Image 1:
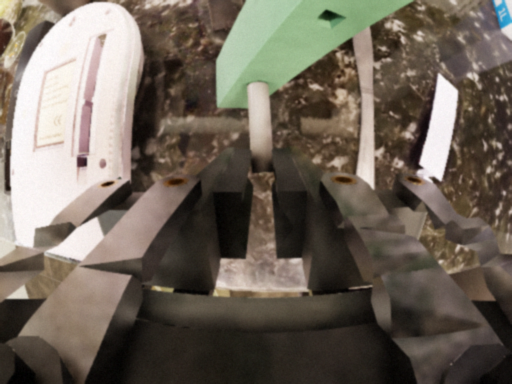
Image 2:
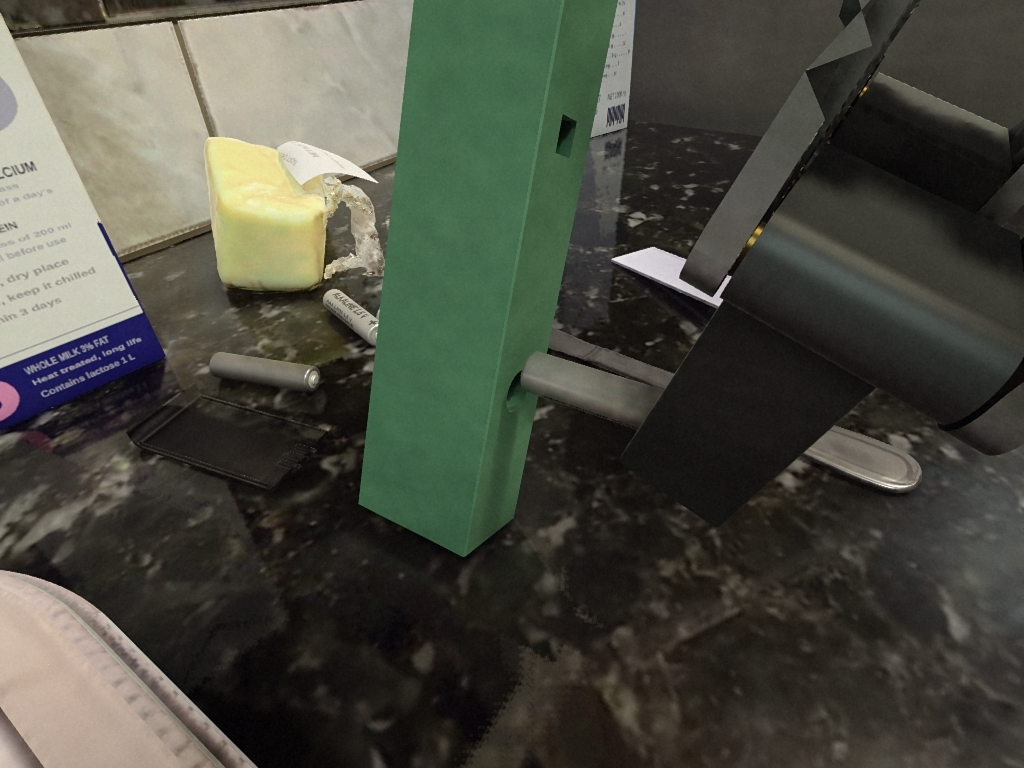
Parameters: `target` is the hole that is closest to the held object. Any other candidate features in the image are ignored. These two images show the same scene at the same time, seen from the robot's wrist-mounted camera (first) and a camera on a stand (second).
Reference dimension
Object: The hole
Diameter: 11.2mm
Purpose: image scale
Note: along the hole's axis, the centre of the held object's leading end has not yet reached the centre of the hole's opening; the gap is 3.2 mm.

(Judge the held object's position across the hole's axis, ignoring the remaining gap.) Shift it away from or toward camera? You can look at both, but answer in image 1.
Away
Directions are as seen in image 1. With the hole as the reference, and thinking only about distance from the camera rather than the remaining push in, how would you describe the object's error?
Closer to the camera than the target
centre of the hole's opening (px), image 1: [257, 84]
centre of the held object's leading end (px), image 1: [257, 84]
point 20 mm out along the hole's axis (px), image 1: [259, 120]
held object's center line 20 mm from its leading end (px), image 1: [260, 123]
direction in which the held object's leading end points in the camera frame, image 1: [-0.05, -1.00, -0.07]
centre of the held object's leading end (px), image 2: [529, 370]
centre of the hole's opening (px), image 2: [517, 391]
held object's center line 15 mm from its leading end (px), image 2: [585, 388]
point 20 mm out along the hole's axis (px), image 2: [590, 415]
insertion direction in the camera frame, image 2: [-0.86, -0.29, 0.42]
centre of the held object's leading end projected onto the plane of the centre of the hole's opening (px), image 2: [517, 366]
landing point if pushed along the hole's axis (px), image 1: [257, 79]
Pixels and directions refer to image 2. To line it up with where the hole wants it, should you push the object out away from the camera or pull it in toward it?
Push out
